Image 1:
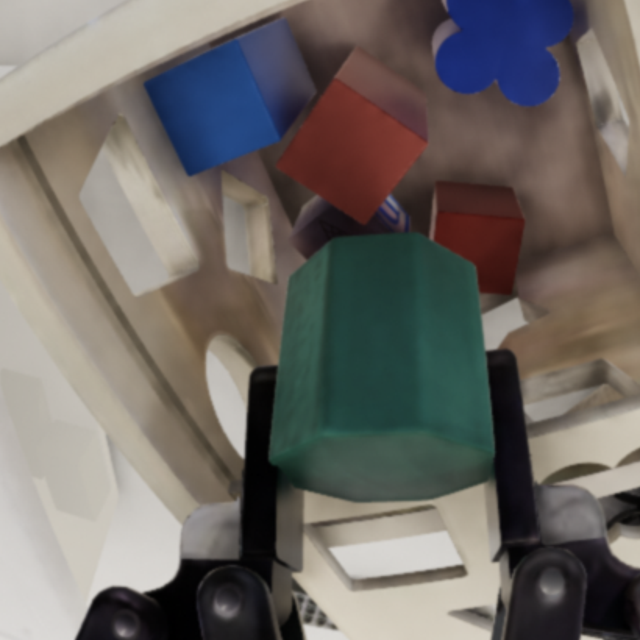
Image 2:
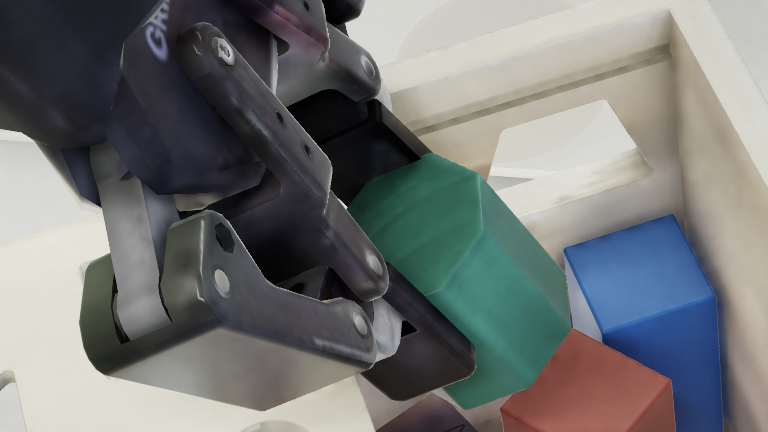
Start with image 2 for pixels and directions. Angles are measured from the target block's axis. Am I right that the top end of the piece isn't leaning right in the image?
Yes
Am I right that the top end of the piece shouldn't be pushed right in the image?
No
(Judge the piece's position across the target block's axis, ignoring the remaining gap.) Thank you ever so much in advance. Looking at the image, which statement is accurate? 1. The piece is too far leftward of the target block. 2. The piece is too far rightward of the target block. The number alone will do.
1
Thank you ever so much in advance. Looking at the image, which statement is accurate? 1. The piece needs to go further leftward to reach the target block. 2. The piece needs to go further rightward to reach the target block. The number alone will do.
2
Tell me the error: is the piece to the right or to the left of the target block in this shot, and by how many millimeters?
To the left, 18.6 millimeters
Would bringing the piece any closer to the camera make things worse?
Yes
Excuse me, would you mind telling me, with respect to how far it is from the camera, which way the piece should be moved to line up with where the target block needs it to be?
Farther from the camera
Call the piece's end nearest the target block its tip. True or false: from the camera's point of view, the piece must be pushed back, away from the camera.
True
